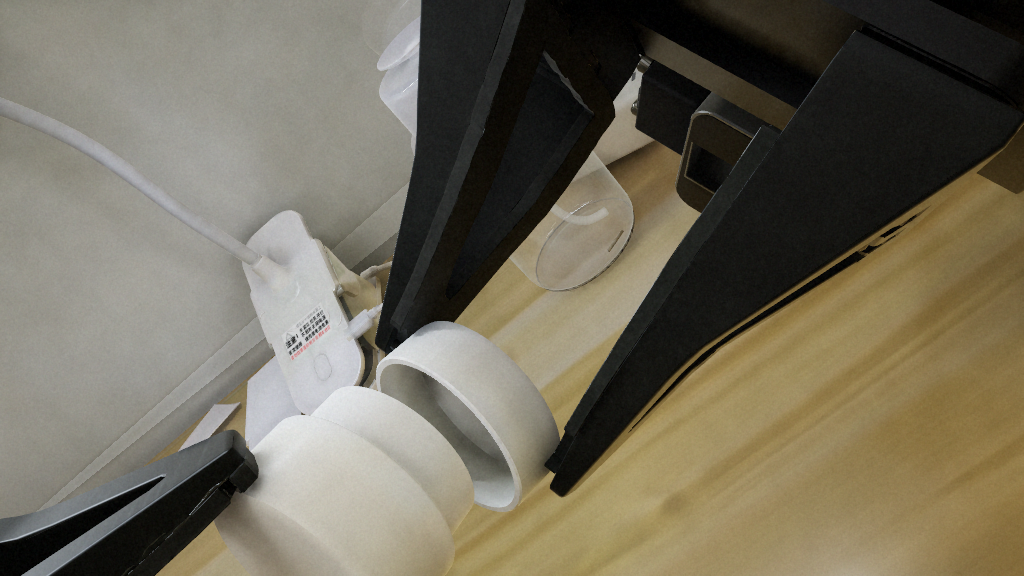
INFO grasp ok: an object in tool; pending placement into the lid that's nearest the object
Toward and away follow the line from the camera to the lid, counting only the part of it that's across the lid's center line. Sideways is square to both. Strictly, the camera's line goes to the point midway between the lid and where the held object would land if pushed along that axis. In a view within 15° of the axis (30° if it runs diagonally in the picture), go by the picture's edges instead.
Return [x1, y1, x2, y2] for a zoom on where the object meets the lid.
[130, 146, 560, 576]
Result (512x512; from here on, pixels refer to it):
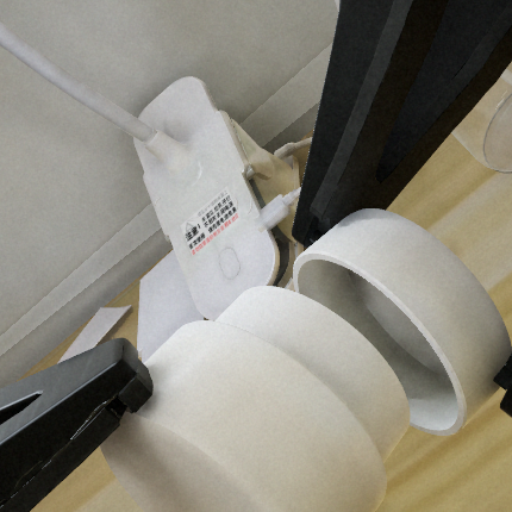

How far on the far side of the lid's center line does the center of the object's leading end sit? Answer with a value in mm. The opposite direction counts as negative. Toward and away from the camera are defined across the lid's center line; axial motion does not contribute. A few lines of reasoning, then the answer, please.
Leading end at (319, 367), lid at (374, 346)
Gap along the axis ≈ 8.8 mm
Pushed straight in, it lands at (364, 325)
Its miss has a component of 7.0 px towards the camera
Scale that way ≈ 2.65 px/mm
Offset = 7.0 / 2.65 = 2.6 mm
=> -2.6

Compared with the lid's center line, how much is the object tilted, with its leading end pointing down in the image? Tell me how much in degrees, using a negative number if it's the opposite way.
-7

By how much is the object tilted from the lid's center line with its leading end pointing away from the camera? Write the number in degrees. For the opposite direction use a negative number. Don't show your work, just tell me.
8
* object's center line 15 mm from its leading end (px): (247, 453)
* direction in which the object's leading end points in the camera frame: [0.50, -0.57, 0.65]
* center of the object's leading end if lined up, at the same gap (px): (330, 388)
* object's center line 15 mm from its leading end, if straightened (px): (233, 447)
